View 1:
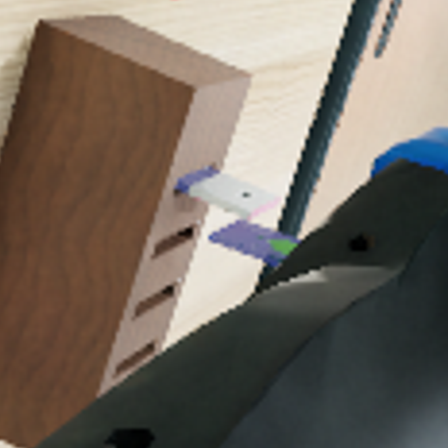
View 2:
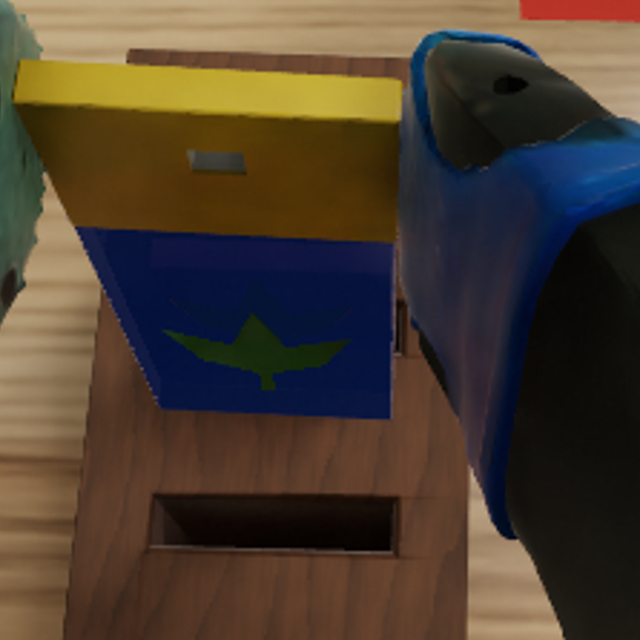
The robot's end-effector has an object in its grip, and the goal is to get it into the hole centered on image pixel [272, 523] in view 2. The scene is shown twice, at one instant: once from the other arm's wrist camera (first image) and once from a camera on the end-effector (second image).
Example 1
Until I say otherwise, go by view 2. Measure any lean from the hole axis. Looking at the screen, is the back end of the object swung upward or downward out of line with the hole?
upward
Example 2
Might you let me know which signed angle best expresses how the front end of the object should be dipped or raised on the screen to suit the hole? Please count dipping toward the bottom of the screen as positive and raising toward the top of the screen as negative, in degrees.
-3°
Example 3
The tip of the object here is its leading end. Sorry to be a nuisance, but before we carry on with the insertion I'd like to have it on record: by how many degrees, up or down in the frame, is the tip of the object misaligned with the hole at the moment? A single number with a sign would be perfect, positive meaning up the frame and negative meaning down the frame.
-3°
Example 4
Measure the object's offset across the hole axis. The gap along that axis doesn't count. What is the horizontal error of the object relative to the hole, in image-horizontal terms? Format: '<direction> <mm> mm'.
right 1.0 mm
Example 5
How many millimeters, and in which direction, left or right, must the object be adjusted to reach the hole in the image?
1.0 mm, left
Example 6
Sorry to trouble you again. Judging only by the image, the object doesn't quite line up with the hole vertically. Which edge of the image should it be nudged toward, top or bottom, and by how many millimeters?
Bottom, 11.2 mm
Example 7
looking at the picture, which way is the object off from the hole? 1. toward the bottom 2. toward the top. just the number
2
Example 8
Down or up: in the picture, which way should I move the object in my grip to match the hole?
down
